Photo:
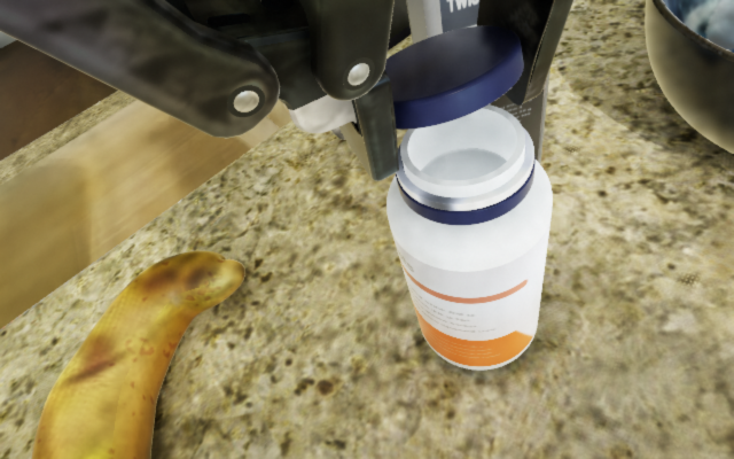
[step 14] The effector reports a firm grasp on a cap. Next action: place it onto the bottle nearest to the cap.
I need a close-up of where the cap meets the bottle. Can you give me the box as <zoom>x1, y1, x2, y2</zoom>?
<zoom>290, 0, 580, 290</zoom>
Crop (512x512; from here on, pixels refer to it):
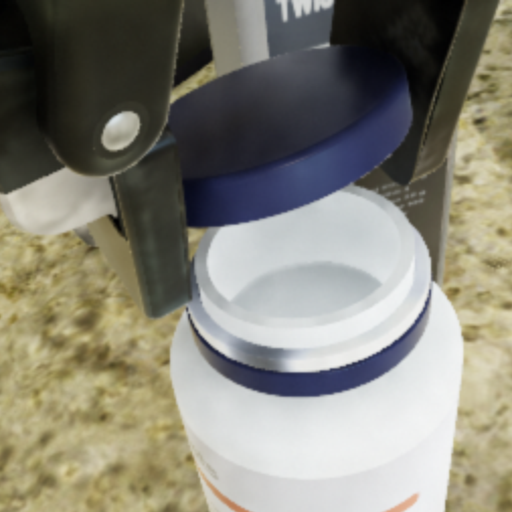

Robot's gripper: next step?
Swing the cap's tail end 8.2° right and 11.5° to the near side, pivoting on its leading end. Shift the cap 0.003 m right and 0.002 m to the near side. Then push it straight on.

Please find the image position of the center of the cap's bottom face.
(267, 152)

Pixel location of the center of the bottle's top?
(301, 249)

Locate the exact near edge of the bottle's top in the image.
(310, 328)

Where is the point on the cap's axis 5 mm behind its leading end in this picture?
(258, 118)

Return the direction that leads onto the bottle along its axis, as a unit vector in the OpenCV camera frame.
[0.22, 0.61, 0.76]

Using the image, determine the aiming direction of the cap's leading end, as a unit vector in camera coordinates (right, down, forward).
[0.35, 0.73, 0.58]

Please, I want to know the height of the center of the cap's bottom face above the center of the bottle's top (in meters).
0.017

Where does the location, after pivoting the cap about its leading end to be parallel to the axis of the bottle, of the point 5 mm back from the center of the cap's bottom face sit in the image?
(263, 120)

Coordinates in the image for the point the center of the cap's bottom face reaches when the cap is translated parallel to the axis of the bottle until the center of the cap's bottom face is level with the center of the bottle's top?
(278, 245)
